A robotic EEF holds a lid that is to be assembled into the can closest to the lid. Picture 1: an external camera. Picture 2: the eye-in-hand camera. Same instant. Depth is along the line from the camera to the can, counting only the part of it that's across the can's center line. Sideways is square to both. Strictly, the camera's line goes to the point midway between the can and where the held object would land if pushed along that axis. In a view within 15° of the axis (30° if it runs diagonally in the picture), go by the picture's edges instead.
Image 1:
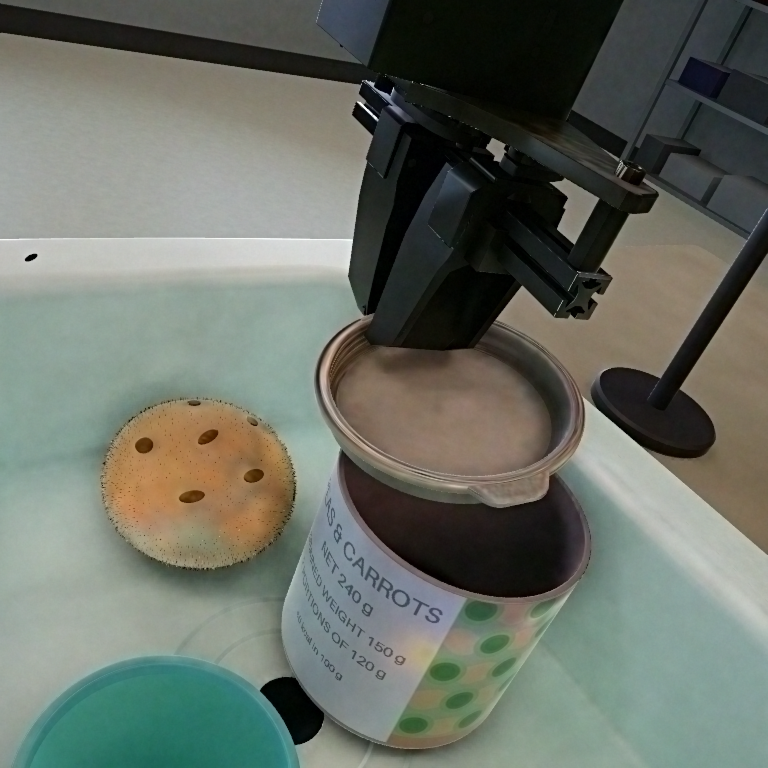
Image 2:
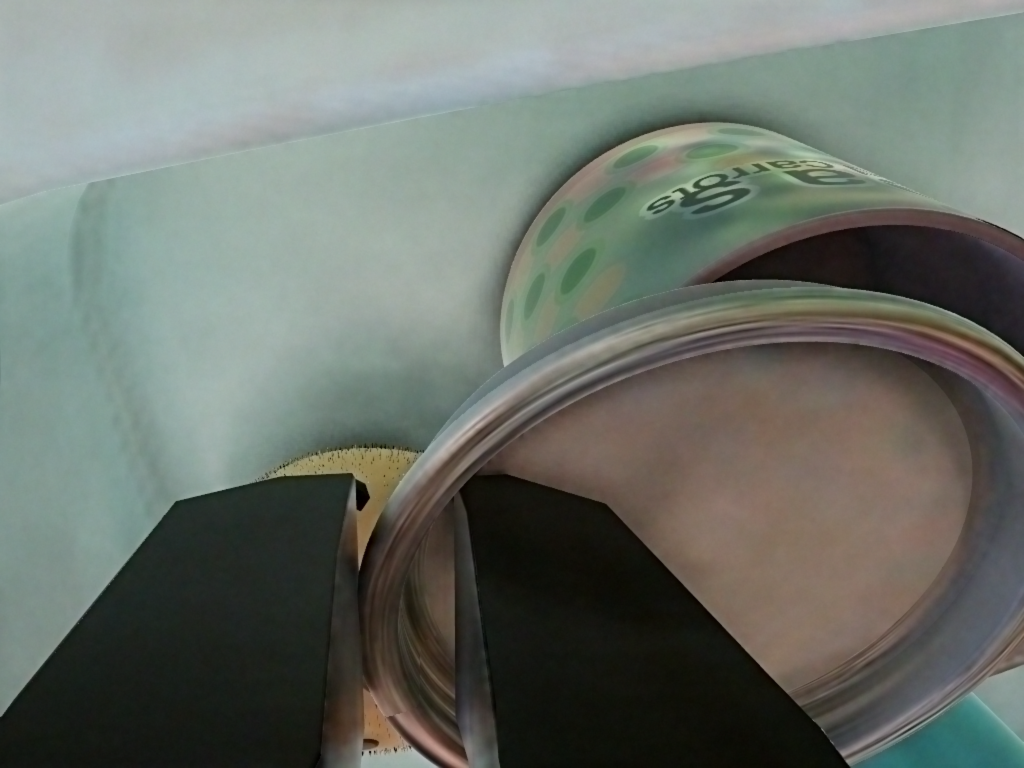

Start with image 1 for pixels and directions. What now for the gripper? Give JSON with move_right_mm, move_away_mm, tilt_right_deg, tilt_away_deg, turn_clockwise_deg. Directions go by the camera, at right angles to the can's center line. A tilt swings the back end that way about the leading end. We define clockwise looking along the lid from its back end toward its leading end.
{"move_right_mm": 13.1, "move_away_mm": -13.7, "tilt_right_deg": 8, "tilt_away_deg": 9, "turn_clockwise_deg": 0}

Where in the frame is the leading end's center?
[444, 412]

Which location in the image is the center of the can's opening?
[466, 493]

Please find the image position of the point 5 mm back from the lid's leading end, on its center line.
[447, 397]

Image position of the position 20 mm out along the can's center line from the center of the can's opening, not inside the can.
[499, 429]

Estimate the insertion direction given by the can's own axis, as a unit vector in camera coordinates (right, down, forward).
[-0.31, 0.79, 0.54]

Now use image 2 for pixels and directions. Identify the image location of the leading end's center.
[695, 542]

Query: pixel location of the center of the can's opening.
[841, 495]

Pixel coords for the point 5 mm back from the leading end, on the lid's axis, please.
[711, 581]

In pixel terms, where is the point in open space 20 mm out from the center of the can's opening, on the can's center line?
[940, 610]

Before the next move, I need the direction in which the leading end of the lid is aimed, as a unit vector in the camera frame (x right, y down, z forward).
[-0.12, -0.58, 0.80]

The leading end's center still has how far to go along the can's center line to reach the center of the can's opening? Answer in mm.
8.8 mm

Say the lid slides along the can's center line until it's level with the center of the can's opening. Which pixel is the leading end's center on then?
[671, 496]

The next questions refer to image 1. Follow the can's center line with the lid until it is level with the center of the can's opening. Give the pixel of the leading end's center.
[431, 439]

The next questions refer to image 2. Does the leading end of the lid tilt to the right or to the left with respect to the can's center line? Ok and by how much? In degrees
right, 6°

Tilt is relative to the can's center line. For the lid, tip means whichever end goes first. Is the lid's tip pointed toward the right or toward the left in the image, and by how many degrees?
Toward the right, 6°
